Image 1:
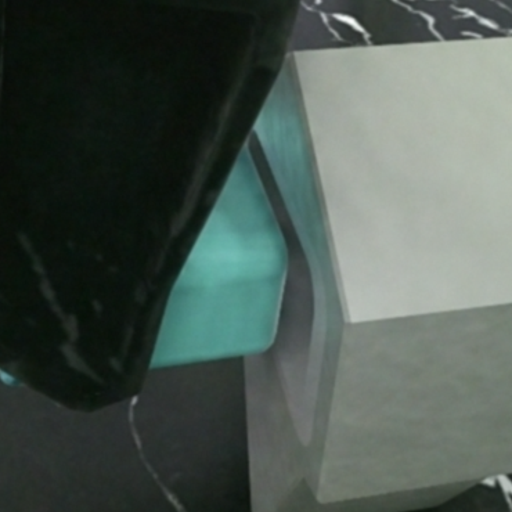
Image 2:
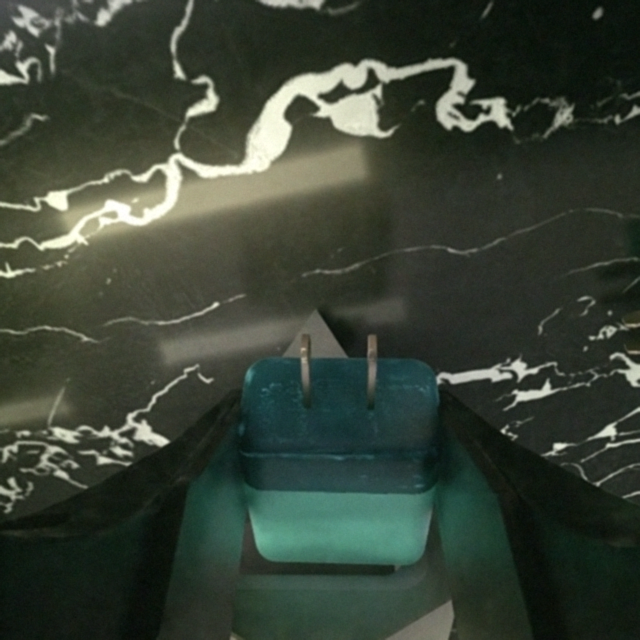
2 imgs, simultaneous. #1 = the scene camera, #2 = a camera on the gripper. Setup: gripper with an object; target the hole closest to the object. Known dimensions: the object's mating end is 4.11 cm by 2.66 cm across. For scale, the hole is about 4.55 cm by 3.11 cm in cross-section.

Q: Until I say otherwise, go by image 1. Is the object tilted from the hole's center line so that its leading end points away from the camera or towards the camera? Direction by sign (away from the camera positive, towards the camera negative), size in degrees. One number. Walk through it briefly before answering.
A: If it were straight, the object would be seen about 79° from end-on
It's seen about 76° from end-on
Its back end leans 79 - 76 = 3° towards the camera, so its leading end points away from the camera
So: 3

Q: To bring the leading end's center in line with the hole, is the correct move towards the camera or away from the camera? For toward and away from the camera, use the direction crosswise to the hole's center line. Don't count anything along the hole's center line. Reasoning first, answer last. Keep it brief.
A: Image 1: leading end at (256, 228), hole at (273, 261)
Image 2: leading end at (340, 520), hole at (312, 518)
Let g be the gap along the axis, d the offset away from image 1's camera, and s the offset downward in image 1
s ≈ -6.0 mm
In image 1 it looks 2.3 mm out along the axis: 0.98 g + 0.21 d = 2.3
In image 2 it looks 7.2 mm across the axis (right is positive): 0.77 d - 0.64 s = 7.2
Solving: g = 1.4 mm, d = 4.4 mm
So: Towards

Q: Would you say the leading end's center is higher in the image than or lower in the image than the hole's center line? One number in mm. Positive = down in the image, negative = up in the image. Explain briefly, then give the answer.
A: Leading end at (256, 228), hole at (273, 261)
Gap along the axis ≈ 1.5 mm
Pushed straight in, it lands at (264, 228)
Its miss has a component of 34.0 px up in the image
Scale that way ≈ 5.72 px/mm
Offset = 34.0 / 5.72 = 5.9 mm
So: -5.9

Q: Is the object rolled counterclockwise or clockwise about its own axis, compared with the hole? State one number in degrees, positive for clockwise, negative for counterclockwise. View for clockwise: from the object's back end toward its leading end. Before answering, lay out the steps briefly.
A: Across its leading end, its midline runs from (249, 277) to (263, 174)
Matched to the hole, that would run from (250, 279) to (262, 172)
So it's rolled about 2° clockwise
So: 2

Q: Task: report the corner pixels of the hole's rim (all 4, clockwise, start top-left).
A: (249, 115), (317, 285), (300, 425), (243, 245)

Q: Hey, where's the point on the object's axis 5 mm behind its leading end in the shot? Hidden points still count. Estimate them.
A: (229, 231)

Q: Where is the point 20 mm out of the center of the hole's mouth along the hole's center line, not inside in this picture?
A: (157, 274)

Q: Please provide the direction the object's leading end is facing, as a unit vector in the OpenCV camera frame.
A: [0.97, -0.08, 0.21]

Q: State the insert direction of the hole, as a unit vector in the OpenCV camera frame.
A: [0.98, -0.10, 0.16]

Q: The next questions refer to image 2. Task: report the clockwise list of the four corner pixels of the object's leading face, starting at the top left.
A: (268, 477), (415, 480), (422, 568), (257, 563)

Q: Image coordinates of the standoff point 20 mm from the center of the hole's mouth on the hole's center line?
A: (311, 467)

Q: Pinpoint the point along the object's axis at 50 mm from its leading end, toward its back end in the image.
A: (339, 382)

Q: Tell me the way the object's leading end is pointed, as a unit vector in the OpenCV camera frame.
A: [0.03, 0.75, 0.66]

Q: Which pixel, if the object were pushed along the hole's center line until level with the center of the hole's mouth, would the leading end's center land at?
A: (340, 523)

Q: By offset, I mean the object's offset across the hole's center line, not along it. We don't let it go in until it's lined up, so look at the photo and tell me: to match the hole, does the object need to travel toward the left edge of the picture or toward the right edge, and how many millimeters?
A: Toward the left edge, 7.2 mm

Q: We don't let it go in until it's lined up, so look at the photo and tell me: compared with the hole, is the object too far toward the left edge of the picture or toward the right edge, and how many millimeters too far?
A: Toward the right edge, 7.2 mm
